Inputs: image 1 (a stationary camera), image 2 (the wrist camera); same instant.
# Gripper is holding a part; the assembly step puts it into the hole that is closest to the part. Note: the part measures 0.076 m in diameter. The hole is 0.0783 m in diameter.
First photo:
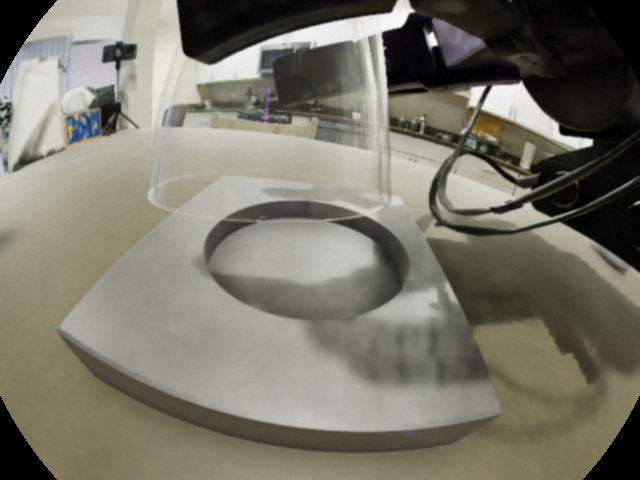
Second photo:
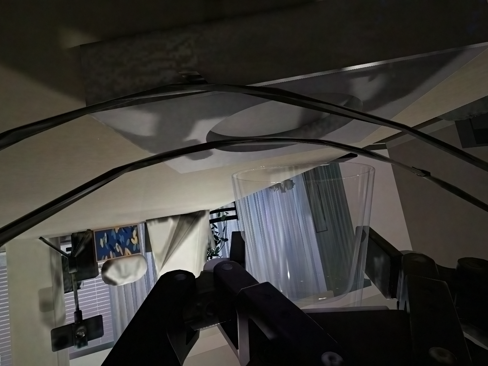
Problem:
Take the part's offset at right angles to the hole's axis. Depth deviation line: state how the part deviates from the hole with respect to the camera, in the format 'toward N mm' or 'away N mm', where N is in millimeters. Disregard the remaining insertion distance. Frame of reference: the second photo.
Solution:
away 15.3 mm
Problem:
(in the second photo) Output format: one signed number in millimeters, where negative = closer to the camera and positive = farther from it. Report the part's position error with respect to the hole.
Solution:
15.3
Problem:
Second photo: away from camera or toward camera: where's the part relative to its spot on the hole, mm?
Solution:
away from camera, 15.3 mm
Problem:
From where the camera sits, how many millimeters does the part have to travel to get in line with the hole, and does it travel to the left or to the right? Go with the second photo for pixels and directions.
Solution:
4.3 mm, to the left
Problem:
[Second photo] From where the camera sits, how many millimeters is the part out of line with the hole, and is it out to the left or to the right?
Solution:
4.3 mm, to the right
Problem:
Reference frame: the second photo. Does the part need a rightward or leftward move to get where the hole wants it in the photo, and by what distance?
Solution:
Leftward, 4.3 mm
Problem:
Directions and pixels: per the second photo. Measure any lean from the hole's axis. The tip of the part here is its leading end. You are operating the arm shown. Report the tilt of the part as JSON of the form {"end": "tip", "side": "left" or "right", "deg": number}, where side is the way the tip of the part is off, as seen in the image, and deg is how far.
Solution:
{"end": "tip", "side": "right", "deg": 9}
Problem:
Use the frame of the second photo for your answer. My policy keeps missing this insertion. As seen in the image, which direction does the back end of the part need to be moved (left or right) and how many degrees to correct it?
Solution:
Right, 9 degrees
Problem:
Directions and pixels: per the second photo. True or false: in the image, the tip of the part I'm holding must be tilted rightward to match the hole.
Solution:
False
